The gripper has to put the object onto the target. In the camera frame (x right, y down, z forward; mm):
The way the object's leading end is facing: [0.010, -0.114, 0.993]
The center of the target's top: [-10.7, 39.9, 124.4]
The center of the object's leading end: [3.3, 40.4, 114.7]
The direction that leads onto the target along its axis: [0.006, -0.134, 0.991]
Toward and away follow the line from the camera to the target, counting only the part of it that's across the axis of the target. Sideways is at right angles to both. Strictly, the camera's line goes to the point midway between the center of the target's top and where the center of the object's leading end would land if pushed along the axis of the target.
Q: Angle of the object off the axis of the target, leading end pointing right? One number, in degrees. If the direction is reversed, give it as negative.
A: 0
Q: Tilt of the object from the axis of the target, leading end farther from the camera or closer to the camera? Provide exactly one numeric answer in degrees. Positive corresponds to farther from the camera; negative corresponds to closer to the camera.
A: 1
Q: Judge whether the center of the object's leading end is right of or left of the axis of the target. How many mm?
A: Right, 14.0 mm
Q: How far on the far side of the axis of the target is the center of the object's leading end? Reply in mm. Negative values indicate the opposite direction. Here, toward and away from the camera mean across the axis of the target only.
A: -1.8
